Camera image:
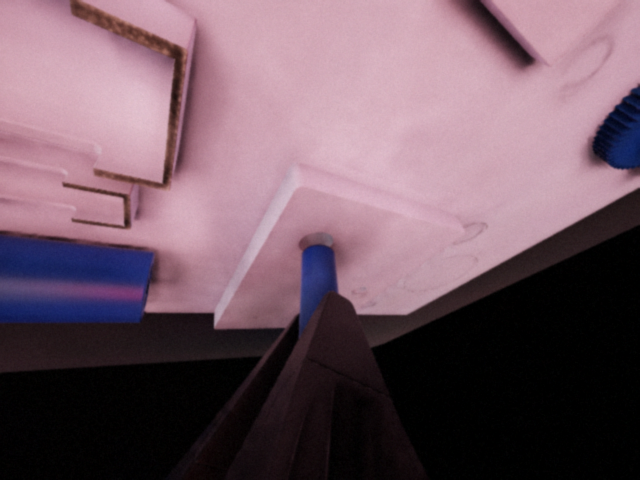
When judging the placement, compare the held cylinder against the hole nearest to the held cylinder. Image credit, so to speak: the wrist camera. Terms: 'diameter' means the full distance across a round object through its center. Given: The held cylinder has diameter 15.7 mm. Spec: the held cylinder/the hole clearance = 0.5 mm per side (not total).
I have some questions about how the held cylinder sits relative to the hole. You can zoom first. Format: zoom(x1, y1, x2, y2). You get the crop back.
zoom(240, 200, 380, 340)
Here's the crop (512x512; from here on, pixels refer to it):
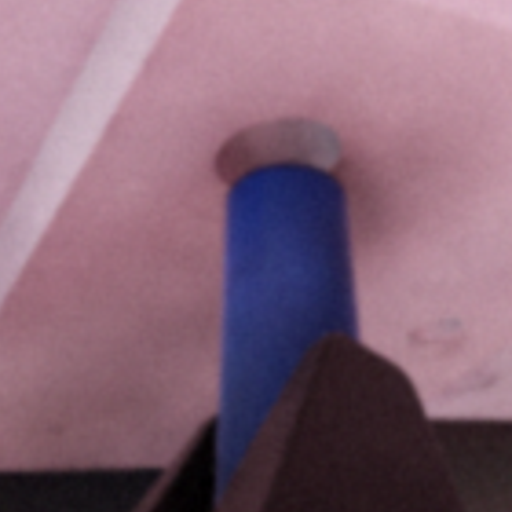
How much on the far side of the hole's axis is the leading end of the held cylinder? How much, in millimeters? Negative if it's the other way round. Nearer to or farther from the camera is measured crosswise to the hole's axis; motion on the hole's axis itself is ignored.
-0.4
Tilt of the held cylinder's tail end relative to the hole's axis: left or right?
Left
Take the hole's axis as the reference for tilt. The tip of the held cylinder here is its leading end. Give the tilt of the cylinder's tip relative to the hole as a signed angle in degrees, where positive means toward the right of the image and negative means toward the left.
+8°
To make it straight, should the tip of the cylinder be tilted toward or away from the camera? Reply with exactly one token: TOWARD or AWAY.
TOWARD
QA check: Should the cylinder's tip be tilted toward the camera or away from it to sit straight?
The tip should be tilted 11° toward the camera.
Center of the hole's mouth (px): [278, 158]
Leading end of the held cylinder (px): [286, 202]
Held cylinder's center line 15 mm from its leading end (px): [289, 298]
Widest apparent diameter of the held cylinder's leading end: 122 px
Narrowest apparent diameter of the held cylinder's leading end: 82 px
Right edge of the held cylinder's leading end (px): [347, 195]
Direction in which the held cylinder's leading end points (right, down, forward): [-0.03, -0.70, 0.71]
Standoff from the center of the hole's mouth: 7.2 mm
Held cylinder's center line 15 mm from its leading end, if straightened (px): [310, 308]
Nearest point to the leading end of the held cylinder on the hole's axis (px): [288, 204]
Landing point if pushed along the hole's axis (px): [276, 156]
